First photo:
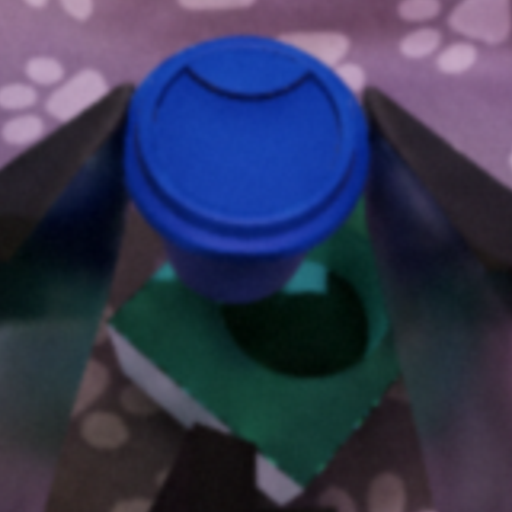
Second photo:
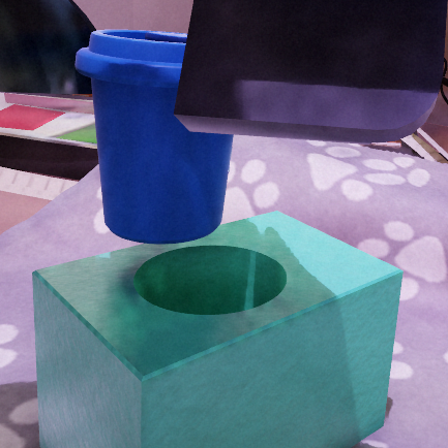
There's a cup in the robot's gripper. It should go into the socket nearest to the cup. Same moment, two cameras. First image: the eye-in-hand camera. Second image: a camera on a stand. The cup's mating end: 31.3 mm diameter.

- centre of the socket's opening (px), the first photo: (306, 293)
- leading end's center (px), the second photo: (164, 223)
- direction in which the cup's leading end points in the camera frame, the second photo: [-0.10, 0.97, 0.24]
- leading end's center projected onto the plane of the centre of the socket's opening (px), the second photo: (164, 253)
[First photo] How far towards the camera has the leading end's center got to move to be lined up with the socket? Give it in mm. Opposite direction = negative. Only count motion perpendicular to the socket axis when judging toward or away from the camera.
5.0
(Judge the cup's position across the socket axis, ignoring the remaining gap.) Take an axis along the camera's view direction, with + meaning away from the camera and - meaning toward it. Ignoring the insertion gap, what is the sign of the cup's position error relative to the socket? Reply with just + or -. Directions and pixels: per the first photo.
+
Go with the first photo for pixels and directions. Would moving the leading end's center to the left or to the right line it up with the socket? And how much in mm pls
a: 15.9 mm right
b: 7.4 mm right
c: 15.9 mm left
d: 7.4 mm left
a
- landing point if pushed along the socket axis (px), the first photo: (233, 253)
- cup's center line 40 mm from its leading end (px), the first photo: (245, 139)
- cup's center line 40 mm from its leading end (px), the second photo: (168, 58)
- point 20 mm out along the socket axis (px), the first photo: (319, 259)
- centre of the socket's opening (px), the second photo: (212, 275)
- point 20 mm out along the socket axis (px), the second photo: (215, 194)
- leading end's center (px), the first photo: (234, 238)
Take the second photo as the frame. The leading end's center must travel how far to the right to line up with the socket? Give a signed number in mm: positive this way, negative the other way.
11.2
